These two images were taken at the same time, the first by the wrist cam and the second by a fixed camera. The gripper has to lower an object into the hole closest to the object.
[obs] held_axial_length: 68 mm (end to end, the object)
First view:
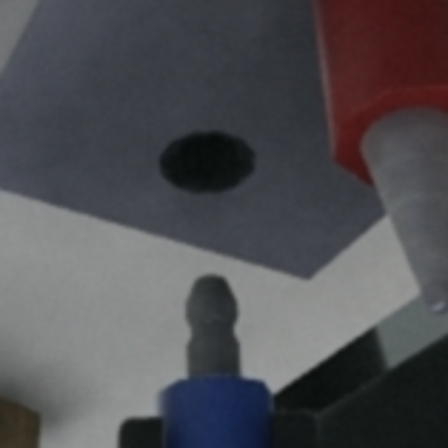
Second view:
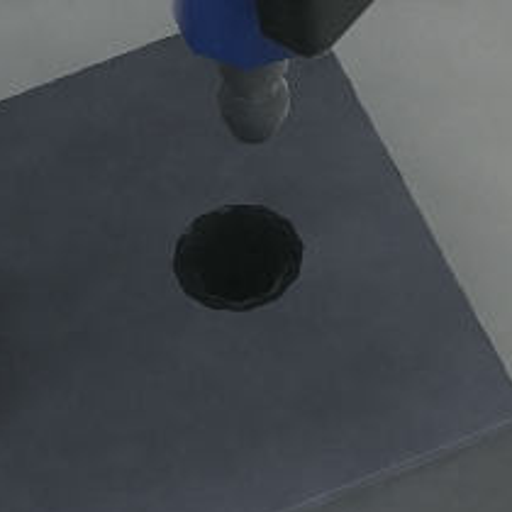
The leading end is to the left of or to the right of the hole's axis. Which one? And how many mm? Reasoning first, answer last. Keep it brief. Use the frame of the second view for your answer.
Leading end at (253, 130), hole at (238, 257)
Gap along the axis ≈ 18.0 mm
Pushed straight in, it lands at (270, 223)
Its miss has a component of 38.0 px to the right
Scale that way ≈ 8.58 px/mm
Offset = 38.0 / 8.58 = 4.4 mm
Answer: 4.4 mm right

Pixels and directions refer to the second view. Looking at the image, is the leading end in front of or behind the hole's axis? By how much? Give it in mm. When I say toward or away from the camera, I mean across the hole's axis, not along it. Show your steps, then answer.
The second view: leading end at (253, 130), hole at (238, 257)
The first view: leading end at (210, 280), hole at (207, 163)
Let g be the gap along the axis, d the offset away from the second view's camera, and s the offset to the right in the second view
s ≈ 4.4 mm
In the second view it looks 13.7 mm out along the axis: 0.58 g + 0.81 d - 0.01 s = 13.7
In the first view it looks -0.3 mm across the axis (right is positive): 0.71 d - 0.7 s = -0.3
Solving: g = 18.2 mm, d = 3.9 mm
Answer: 3.9 mm behind

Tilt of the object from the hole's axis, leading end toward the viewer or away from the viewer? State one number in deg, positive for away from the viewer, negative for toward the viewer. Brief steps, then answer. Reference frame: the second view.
If it were straight, the object would be seen about 38° from end-on
It's seen about 44° from end-on
Its rear end leans 44 - 38 = 6° away from the viewer, so its leading end points toward the viewer
Answer: -6

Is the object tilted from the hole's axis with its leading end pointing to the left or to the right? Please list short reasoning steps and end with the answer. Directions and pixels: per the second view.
Leading end at (253, 130)
10 mm back along its center line: (252, 67)
If it were straight, that would be at (243, 75)
The difference has a component of 9.5 px to the right
At about 9.07 px/mm, that's 9.5 / 9.07 = 1.0 mm
Its rear end leans asin(1.0 / 10) = 6° that way, so its leading end points to the left
Answer: Left
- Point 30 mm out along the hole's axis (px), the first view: (214, 329)
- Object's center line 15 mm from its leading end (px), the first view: (214, 373)
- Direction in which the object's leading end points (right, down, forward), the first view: [-0.03, -0.92, 0.39]
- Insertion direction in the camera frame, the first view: [-0.03, -0.86, 0.52]
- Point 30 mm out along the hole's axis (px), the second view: (207, 99)
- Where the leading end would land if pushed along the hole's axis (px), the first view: (206, 187)
